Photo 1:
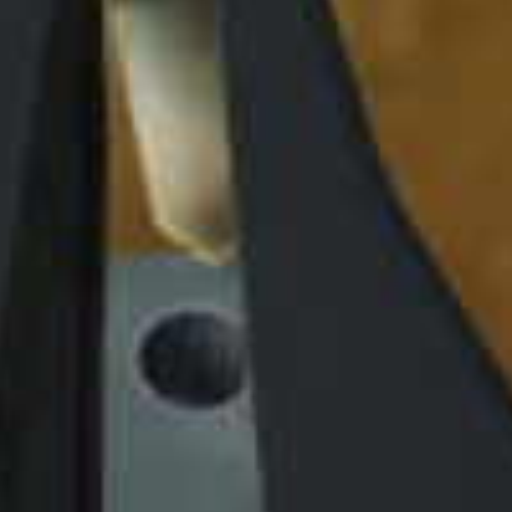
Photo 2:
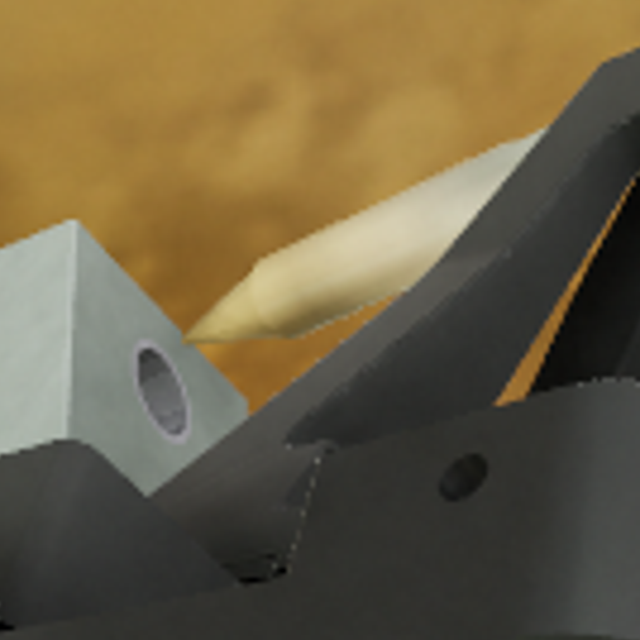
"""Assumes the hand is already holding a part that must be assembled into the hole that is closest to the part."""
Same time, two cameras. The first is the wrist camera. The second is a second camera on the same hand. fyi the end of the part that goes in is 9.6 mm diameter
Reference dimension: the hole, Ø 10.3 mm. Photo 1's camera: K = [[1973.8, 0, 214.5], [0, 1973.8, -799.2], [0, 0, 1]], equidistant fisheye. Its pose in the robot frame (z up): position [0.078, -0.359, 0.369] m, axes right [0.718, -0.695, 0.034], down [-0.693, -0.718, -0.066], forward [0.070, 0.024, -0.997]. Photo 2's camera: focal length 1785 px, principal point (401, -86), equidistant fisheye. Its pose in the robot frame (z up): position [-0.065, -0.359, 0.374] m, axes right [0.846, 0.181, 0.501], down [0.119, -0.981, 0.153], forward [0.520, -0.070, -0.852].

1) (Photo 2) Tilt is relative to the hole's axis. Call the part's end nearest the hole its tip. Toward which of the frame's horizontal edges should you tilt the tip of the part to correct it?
Toward the top edge

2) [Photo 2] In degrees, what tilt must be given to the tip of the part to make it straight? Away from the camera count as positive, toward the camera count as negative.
-8.2°

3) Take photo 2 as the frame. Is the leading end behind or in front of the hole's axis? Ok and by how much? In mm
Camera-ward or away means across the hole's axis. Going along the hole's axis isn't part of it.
9.1 mm behind

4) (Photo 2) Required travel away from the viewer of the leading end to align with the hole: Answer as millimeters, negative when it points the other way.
-9.1
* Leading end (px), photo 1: (217, 263)
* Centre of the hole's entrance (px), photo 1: (197, 359)
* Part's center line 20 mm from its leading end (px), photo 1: (201, 168)
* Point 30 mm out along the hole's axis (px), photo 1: (213, 190)
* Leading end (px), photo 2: (184, 341)
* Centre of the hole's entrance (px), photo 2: (162, 391)
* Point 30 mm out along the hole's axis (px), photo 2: (409, 294)
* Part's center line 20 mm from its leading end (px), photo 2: (328, 276)
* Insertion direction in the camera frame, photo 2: [-0.89, 0.41, 0.20]
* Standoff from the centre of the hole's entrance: 0.8 mm
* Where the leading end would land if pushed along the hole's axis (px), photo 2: (178, 343)
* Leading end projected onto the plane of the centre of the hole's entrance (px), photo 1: (217, 267)

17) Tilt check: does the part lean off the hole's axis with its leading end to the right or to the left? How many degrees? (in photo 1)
6.1 degrees right

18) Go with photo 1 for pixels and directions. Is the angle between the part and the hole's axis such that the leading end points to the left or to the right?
Right

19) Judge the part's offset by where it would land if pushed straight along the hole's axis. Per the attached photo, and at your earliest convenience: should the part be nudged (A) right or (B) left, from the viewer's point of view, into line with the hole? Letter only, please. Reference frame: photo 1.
B

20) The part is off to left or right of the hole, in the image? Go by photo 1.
Right
